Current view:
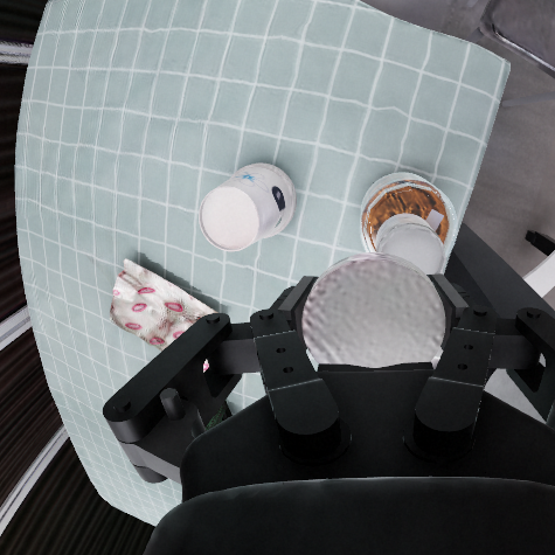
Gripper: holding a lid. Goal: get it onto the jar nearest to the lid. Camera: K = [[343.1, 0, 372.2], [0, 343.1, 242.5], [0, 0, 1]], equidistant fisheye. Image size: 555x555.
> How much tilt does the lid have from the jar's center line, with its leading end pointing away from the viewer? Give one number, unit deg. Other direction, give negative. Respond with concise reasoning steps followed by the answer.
Leading end at [373, 317]
10 mm back along its center line: [373, 329]
If it were straight, that would be at [374, 330]
The difference has a component of 1.8 px toward the viewer
At about 2.25 px/mm, that's 1.8 / 2.25 = 0.8 mm
Its tail end leans asin(0.8 / 10) = 5° that way, so its leading end points away from the viewer
Answer: 5
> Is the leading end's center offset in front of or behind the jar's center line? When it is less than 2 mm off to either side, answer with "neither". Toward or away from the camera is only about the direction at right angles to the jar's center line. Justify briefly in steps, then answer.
Leading end at [373, 317], jar at [412, 260]
Gap along the axis ≈ 101.1 mm
Pushed straight on, it lands at [369, 241]
Its miss has a component of 27.7 px toward the viewer
Scale that way ≈ 1.38 px/mm
Offset = 27.7 / 1.38 = 20.1 mm
Answer: In front
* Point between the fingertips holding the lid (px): [373, 296]
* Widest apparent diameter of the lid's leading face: 134 px
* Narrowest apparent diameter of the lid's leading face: 121 px
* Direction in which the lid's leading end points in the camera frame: [-0.01, -0.22, 0.97]
